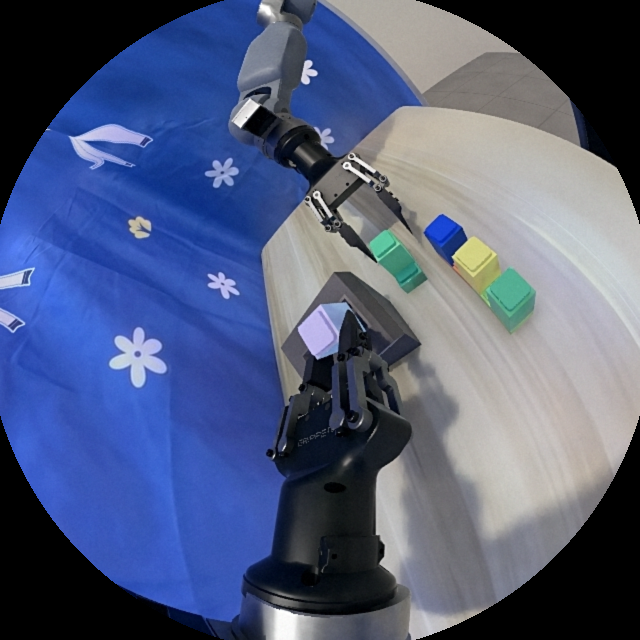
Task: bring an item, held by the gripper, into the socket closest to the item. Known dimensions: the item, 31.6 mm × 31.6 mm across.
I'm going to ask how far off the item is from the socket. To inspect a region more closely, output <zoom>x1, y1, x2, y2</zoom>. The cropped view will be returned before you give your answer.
<zoom>300, 260, 400, 360</zoom>
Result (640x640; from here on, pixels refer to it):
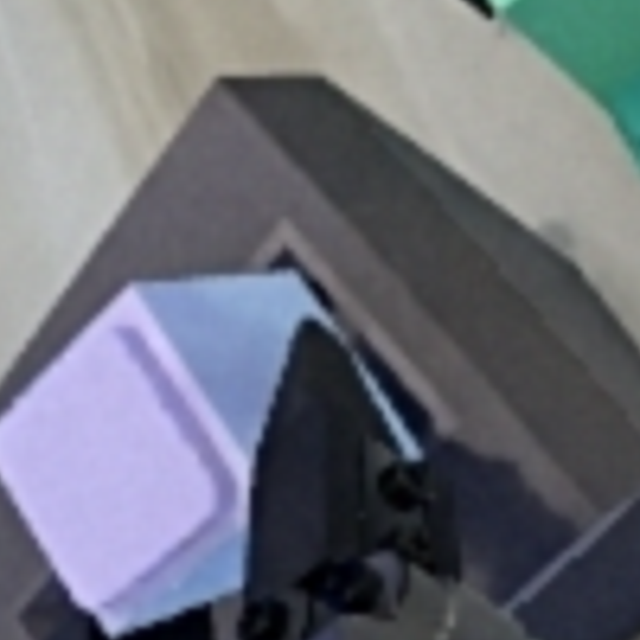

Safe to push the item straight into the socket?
Not yet. Tilt the item's back end 3.2° toward the bottom of the picture and 4.2° to the far side, pivoting on its leading end. Roll it 5.1° counterclockwise, as seen from its back end. Move the item 2.4 mm toward the top of the picture. Then guide it straight in.

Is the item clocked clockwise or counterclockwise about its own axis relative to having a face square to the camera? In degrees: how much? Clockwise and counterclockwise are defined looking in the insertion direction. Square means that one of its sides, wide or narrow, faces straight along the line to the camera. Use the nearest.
23.5° counterclockwise

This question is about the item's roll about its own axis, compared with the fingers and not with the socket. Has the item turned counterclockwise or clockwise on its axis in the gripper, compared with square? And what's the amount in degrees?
1.1° clockwise

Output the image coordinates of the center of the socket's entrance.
(292, 405)

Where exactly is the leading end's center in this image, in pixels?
(283, 427)

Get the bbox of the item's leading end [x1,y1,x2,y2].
[156, 270, 424, 577]

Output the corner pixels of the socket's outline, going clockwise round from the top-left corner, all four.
(286, 243), (435, 420), (297, 561), (165, 393)

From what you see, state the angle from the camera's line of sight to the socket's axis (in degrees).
35.7

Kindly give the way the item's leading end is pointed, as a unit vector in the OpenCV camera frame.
[0.61, -0.10, 0.79]

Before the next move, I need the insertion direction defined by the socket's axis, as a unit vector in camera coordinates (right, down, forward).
[0.64, -0.17, 0.75]

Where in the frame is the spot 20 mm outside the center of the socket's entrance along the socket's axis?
(209, 434)

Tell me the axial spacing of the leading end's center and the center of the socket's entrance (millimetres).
3.6

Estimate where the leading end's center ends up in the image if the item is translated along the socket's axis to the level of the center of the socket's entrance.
(297, 422)
